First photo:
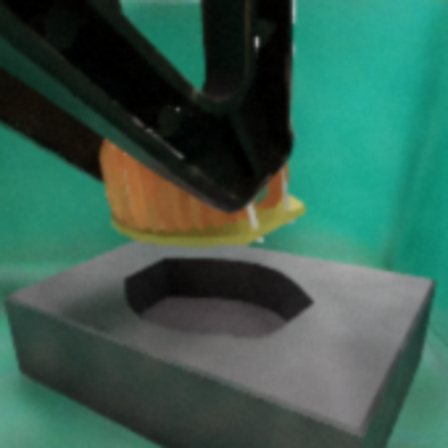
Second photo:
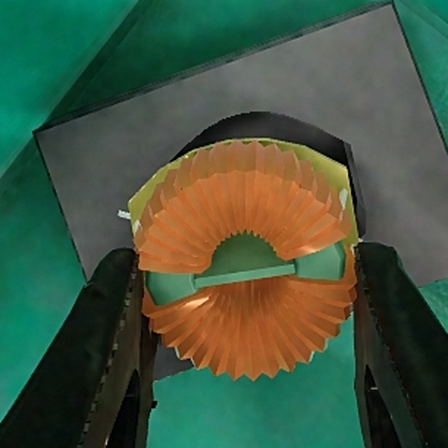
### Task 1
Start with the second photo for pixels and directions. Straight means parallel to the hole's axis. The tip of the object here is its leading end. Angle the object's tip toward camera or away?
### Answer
away

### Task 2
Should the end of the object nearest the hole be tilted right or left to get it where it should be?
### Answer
left

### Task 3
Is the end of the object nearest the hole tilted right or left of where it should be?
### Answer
right

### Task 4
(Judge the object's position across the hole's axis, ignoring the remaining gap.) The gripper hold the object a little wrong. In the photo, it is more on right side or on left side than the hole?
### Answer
Left side
